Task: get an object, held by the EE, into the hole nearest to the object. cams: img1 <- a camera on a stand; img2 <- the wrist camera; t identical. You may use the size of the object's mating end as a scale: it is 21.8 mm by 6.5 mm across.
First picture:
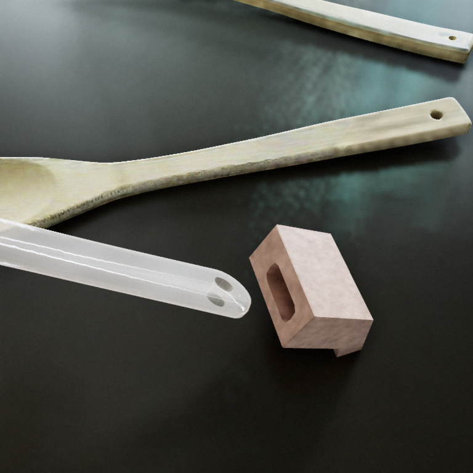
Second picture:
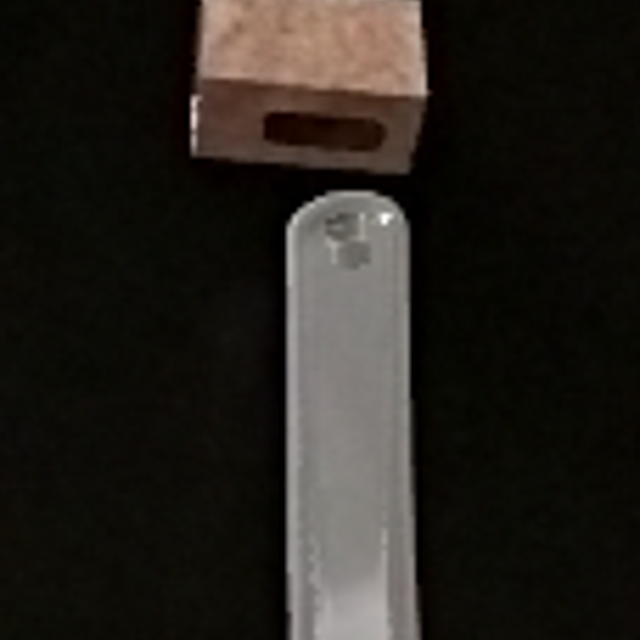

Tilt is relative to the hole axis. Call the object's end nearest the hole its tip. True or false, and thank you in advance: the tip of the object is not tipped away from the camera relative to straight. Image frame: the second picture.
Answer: False
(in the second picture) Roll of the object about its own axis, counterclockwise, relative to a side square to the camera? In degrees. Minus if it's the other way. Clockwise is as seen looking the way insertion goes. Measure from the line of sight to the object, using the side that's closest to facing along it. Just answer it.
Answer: +6
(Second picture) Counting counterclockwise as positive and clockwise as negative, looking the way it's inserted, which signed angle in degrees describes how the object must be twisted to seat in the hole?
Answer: -16°
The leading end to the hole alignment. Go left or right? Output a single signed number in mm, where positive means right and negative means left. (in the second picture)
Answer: -4.2
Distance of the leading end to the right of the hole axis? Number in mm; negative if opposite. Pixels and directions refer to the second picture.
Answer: +4.2
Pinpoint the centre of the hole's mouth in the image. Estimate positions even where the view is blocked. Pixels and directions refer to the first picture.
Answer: [280, 292]
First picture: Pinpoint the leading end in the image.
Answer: [245, 297]
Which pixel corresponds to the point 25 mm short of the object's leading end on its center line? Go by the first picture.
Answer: [189, 285]
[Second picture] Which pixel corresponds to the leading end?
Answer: [347, 199]
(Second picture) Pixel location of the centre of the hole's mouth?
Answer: [323, 132]
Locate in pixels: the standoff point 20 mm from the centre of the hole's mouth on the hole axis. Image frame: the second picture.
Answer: [324, 207]
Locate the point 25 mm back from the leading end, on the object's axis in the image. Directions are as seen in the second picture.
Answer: [349, 289]
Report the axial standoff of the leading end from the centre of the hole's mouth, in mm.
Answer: 18.0
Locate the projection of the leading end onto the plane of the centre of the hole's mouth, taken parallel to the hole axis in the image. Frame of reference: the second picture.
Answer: [344, 132]
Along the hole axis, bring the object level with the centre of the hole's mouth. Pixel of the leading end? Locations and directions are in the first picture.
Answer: [284, 300]
